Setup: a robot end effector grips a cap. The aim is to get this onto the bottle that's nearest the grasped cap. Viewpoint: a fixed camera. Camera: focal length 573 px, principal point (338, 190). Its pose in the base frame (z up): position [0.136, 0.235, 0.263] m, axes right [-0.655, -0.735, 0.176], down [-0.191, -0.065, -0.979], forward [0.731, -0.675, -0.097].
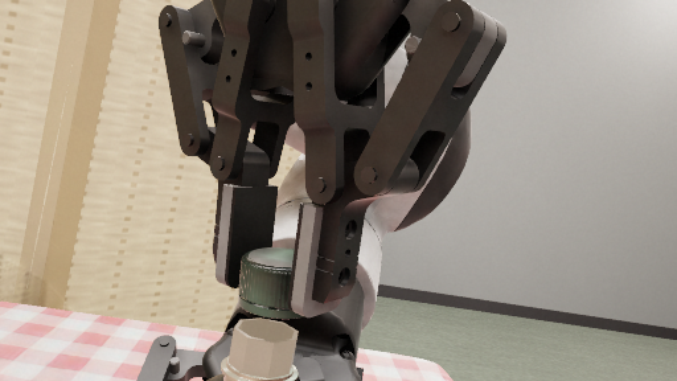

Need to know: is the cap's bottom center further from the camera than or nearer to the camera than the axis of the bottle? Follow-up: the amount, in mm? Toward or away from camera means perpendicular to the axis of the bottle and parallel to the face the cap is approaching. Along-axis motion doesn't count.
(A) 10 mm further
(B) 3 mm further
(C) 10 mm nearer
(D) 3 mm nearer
D
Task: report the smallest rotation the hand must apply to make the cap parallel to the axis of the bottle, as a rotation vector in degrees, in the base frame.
[5, 0, 0]
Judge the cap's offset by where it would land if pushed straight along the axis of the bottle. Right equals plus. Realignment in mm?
-3 mm
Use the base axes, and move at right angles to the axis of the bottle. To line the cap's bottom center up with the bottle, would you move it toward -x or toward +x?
+x
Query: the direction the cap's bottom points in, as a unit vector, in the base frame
[-0.01, -0.09, -1.00]
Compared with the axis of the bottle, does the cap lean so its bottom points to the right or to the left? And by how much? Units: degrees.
Right, 4 deg
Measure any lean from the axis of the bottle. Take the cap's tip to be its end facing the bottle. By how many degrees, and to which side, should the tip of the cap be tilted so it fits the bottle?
4° to the left
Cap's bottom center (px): (279, 303)
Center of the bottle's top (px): (266, 329)
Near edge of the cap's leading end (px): (277, 319)
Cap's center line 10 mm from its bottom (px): (281, 277)
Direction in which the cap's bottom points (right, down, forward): [-0.10, 0.98, 0.16]
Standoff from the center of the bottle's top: 12 mm
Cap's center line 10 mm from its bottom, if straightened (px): (283, 277)
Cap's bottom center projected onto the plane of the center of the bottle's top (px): (274, 333)
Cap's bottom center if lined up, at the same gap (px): (271, 299)
